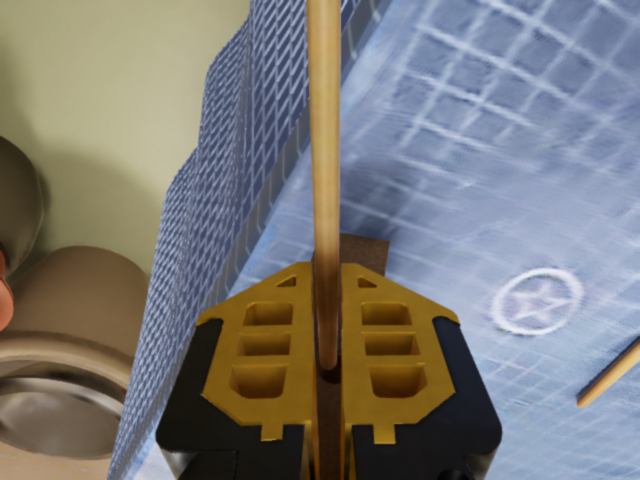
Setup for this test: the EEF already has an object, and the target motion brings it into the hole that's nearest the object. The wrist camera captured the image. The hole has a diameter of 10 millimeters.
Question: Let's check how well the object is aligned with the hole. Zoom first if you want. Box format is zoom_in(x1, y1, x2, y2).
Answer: zoom_in(280, 290, 390, 400)
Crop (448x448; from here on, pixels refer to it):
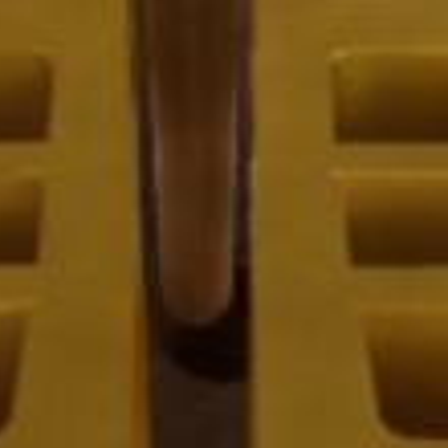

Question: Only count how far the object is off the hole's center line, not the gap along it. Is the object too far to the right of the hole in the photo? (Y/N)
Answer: N

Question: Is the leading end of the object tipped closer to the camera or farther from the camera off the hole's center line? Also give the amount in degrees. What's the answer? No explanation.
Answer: Closer, 8.9°

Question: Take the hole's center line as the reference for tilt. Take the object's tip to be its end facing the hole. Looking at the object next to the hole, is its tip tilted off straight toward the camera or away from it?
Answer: Its tip is tilted off toward the camera.

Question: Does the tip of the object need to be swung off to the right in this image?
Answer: No.
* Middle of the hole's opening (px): [222, 321]
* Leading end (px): [197, 312]
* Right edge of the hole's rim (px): [291, 330]
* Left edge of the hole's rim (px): [153, 312]
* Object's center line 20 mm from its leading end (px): [194, 116]
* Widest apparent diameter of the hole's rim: 138 px
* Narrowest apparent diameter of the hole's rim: 118 px
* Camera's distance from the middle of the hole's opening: 18.8 cm
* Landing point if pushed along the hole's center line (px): [195, 324]
